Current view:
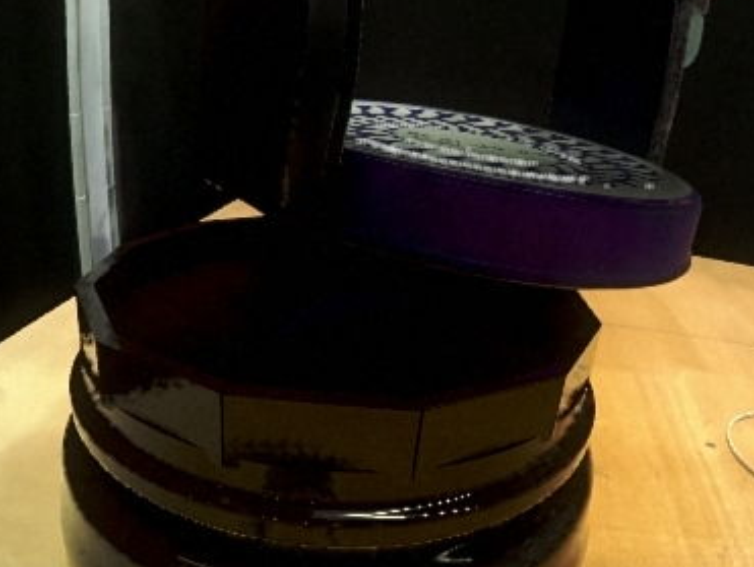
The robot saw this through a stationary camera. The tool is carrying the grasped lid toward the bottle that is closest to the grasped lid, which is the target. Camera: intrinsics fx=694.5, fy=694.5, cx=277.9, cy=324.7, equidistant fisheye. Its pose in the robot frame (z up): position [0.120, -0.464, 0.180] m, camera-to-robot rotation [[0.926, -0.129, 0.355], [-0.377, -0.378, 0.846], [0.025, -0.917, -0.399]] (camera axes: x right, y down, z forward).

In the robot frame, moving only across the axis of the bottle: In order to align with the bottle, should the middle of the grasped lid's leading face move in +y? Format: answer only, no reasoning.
No
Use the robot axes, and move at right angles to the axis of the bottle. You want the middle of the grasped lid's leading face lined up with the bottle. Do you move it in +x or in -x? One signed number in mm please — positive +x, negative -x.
-26.4
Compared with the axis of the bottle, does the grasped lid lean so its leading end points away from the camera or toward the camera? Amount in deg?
Away, 1°
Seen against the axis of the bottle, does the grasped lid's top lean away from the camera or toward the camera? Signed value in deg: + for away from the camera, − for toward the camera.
-1
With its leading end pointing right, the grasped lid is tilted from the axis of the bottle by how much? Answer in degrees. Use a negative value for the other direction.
-4
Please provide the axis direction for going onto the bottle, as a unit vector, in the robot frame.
[0.00, 0.00, -1.00]
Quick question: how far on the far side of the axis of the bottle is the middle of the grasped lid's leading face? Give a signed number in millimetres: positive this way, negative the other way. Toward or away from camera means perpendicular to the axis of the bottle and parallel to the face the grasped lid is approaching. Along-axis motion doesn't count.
24.4
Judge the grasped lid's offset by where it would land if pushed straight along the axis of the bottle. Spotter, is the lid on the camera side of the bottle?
No
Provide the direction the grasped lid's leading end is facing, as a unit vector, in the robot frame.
[-0.05, 0.06, -1.00]
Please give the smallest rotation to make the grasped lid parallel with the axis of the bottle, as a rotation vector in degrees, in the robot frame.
[-3, -3, 0]
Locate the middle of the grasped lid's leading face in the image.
x=466, y=201
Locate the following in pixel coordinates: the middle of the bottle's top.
x=339, y=277
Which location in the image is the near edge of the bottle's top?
x=290, y=405
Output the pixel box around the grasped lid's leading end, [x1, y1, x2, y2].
[234, 149, 688, 292]
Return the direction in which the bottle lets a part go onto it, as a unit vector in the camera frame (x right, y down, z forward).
[-0.02, 0.92, 0.40]
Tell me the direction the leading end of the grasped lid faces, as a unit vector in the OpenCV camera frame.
[-0.10, 0.90, 0.43]
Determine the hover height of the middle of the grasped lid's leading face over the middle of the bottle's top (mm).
5.1 mm
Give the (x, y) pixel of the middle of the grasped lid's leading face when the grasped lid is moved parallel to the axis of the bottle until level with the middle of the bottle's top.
x=463, y=234
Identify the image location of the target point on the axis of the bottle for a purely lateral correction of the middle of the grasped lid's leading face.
x=342, y=235
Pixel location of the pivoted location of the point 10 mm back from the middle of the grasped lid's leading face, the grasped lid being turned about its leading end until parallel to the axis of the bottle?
x=472, y=133
